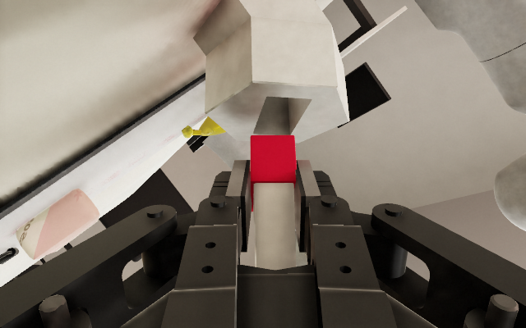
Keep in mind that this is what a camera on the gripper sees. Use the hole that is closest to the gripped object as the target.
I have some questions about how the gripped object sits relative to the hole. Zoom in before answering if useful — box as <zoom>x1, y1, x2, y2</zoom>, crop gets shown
<zoom>120, 10, 420, 310</zoom>
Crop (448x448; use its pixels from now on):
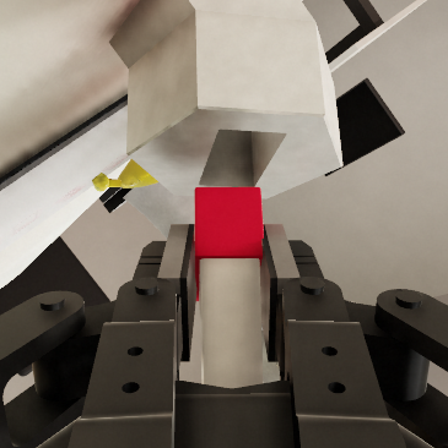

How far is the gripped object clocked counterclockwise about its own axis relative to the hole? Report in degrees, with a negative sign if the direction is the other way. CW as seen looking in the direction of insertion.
+8

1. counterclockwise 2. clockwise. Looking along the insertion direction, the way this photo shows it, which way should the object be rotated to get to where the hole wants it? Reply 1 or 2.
2

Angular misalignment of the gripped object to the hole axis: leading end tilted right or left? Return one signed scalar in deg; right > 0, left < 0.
0

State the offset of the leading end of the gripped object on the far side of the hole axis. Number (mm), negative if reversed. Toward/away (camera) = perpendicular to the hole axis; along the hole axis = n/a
+3.9

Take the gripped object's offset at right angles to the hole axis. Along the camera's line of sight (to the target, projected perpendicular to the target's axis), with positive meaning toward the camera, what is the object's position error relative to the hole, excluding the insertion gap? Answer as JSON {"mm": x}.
{"mm": -3.9}

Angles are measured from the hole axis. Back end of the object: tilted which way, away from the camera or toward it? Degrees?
Toward the camera, 7°

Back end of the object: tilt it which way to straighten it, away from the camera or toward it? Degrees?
Away from the camera, 7°

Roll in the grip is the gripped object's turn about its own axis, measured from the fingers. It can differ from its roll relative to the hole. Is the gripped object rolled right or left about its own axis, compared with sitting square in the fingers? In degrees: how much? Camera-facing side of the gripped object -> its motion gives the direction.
right, 3 degrees

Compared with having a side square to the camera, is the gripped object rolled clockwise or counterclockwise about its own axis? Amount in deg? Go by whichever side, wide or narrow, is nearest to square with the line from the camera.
clockwise, 3 degrees
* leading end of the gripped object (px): (224, 216)
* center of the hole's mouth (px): (238, 161)
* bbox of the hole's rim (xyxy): [198, 129, 287, 187]
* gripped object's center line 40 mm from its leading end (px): (228, 349)
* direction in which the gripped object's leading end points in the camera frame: [-0.02, -0.90, 0.43]
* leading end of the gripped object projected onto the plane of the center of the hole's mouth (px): (222, 167)
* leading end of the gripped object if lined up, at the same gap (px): (240, 211)
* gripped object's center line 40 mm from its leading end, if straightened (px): (229, 352)
